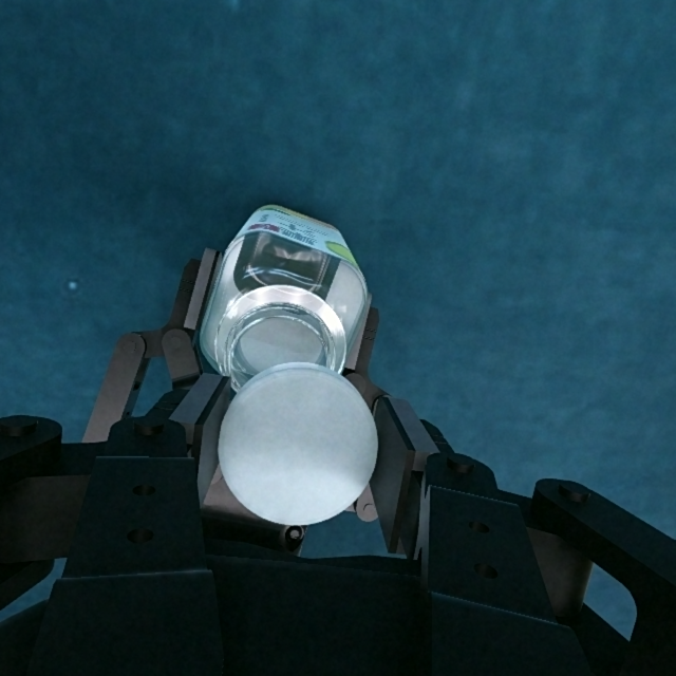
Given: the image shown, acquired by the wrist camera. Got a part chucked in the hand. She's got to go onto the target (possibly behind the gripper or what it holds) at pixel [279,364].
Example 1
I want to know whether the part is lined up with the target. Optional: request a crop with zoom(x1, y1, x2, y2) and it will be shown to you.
zoom(70, 250, 410, 590)
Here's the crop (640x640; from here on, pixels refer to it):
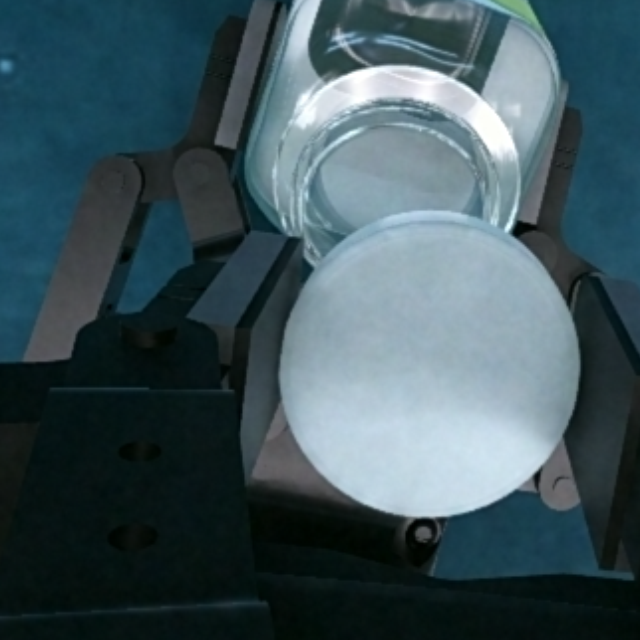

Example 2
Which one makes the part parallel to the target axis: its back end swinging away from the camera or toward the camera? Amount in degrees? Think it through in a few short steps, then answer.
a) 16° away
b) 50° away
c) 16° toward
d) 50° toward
Leading end at (430, 350)
10 mm back along its center line: (431, 368)
If it were straight, that would be at (430, 389)
The difference has a component of 18.9 px toward the camera
At about 6.81 px/mm, that's 18.9 / 6.81 = 2.8 mm
Its back end leans asin(2.8 / 10) = 16° that way, so its leading end points away from the camera
Answer: a

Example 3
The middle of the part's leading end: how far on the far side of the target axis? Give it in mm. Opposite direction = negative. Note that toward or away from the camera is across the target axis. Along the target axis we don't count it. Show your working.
Leading end at (430, 350), target at (395, 214)
Gap along the axis ≈ 31.8 mm
Pushed straight on, it lands at (431, 255)
Its miss has a component of 39.1 px away from the camera
Scale that way ≈ 5.52 px/mm
Offset = 39.1 / 5.52 = 7.1 mm
Answer: 7.1
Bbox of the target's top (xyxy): [295, 120, 492, 302]
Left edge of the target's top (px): (295, 210)
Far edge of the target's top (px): (391, 303)
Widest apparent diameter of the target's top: 197 px
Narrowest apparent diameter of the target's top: 179 px
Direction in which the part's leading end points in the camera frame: [-0.09, -0.05, 0.99]
